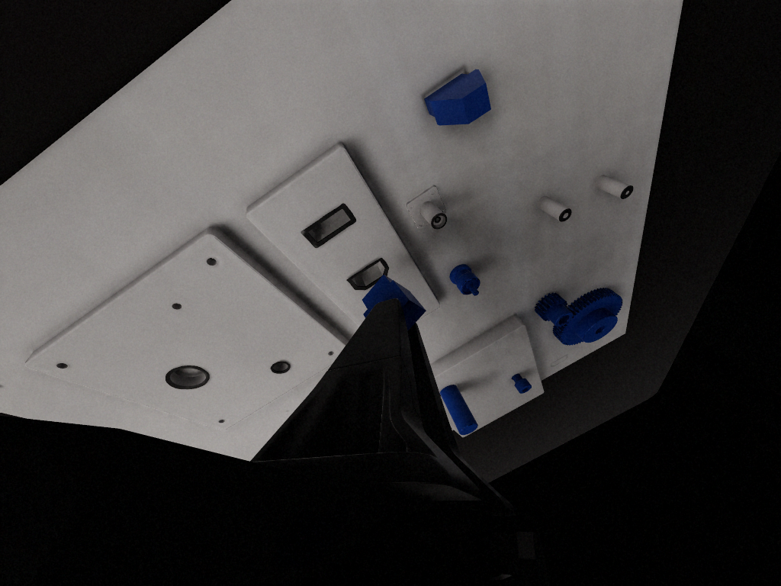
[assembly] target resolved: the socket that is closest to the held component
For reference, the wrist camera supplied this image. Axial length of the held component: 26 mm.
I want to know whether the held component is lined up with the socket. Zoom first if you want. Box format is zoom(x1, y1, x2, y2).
zoom(320, 230, 420, 330)
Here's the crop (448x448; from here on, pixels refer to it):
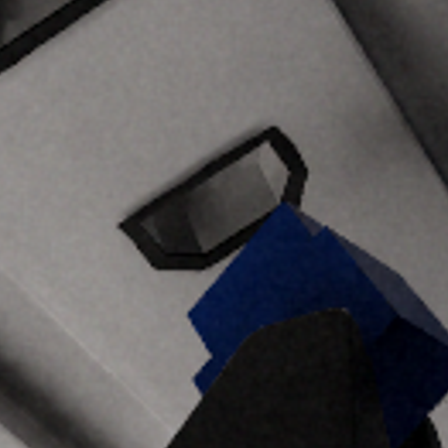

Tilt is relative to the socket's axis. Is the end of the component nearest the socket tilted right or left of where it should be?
left

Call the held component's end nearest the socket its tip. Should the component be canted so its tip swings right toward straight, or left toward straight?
Right

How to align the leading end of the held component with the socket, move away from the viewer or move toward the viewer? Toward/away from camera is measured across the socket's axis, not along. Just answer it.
Away

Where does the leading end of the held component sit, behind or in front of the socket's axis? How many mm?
5.7 mm in front

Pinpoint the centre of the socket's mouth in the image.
(223, 208)

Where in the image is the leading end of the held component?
(260, 273)

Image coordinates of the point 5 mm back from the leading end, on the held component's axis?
(278, 298)

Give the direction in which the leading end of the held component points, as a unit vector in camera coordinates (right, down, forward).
[-0.41, -0.55, 0.73]

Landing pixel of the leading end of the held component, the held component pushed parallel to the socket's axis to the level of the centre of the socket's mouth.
(214, 171)

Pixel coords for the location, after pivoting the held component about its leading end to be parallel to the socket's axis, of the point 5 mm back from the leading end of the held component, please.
(272, 302)
